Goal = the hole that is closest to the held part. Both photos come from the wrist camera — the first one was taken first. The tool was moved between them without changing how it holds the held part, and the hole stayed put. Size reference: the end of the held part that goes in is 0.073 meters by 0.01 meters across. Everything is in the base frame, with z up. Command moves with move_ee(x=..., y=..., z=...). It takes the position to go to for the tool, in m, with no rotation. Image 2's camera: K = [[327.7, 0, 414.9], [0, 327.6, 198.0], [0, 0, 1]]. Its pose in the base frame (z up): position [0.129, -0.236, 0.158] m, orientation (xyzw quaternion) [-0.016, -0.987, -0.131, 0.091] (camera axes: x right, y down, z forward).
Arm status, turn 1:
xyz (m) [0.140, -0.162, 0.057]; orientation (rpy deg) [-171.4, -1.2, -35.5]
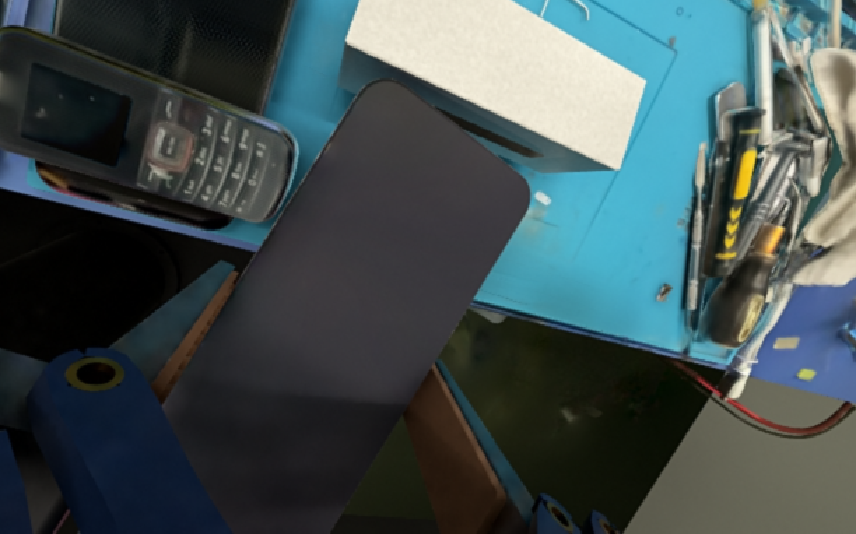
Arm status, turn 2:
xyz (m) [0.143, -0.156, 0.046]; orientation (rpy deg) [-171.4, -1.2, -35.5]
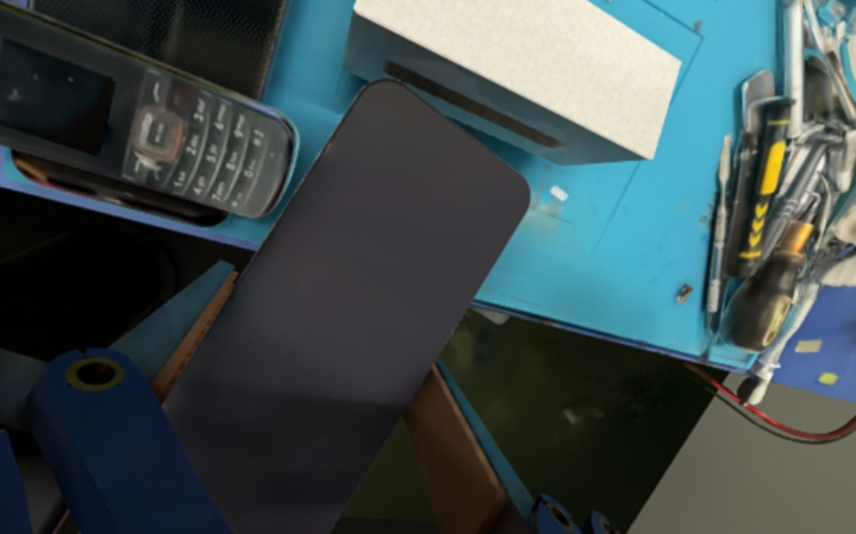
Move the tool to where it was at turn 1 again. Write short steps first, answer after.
Now at [0.143, -0.156, 0.046]
Move by [-0.003, -0.006, 0.011]
x: 0.143 - 0.003 = 0.140
y: -0.156 - 0.006 = -0.162
z: 0.046 + 0.011 = 0.057
=> move_ee(x=0.140, y=-0.162, z=0.057)

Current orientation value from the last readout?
[-171.4, -1.2, -35.5]
